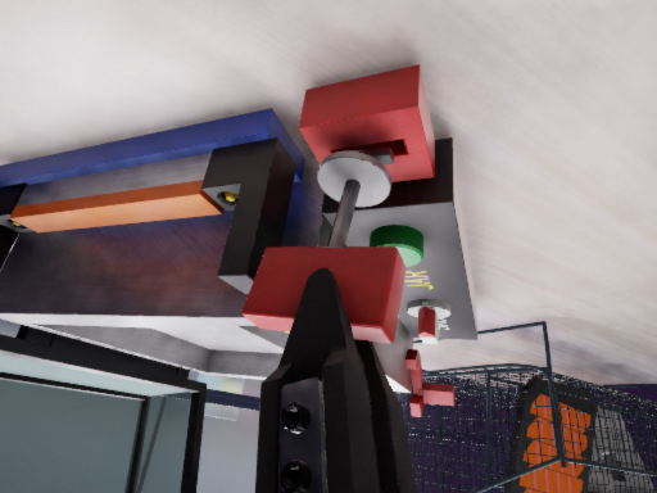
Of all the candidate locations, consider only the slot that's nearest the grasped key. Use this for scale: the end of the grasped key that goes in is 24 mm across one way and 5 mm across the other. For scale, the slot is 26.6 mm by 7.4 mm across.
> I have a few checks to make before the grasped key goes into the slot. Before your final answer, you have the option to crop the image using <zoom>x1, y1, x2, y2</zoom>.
<zoom>210, 70, 470, 330</zoom>
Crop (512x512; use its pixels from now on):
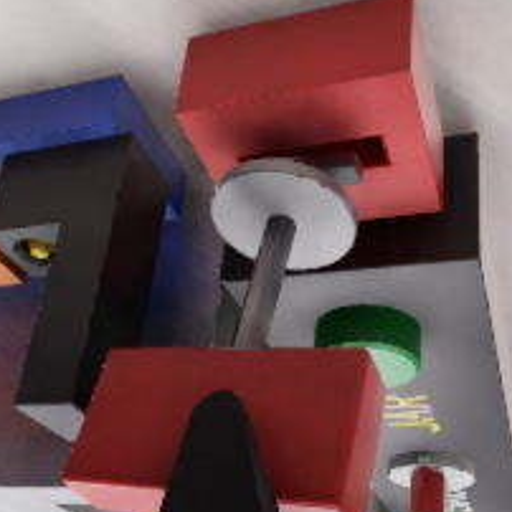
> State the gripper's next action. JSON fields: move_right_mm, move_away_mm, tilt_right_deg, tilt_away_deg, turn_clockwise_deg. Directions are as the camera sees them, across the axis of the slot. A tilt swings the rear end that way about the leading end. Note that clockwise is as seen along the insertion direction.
{"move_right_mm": 2.6, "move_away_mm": 2.0, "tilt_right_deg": 7, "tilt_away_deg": 5, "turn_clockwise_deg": 2}
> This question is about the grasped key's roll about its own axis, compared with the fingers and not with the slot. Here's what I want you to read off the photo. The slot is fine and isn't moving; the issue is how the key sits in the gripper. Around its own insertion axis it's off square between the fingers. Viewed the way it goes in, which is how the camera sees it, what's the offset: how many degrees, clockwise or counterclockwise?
6 degrees clockwise
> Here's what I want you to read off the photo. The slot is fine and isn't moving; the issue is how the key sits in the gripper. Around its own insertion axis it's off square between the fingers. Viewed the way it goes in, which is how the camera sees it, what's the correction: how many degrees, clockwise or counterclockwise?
6 degrees counterclockwise
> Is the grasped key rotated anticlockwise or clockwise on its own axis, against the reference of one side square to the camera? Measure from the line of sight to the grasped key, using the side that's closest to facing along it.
Anticlockwise
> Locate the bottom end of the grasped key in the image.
[299, 162]
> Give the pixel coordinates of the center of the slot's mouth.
[313, 161]
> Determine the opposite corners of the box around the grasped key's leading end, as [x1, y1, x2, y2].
[237, 145, 364, 177]
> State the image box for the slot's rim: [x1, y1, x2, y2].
[239, 136, 389, 183]
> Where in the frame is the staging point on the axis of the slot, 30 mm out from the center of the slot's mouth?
[299, 301]
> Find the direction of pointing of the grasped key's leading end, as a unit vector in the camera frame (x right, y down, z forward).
[0.24, -0.84, 0.49]
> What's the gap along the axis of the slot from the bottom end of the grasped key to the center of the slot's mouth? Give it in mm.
2.1 mm
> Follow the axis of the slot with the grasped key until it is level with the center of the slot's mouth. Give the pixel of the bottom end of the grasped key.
[300, 153]
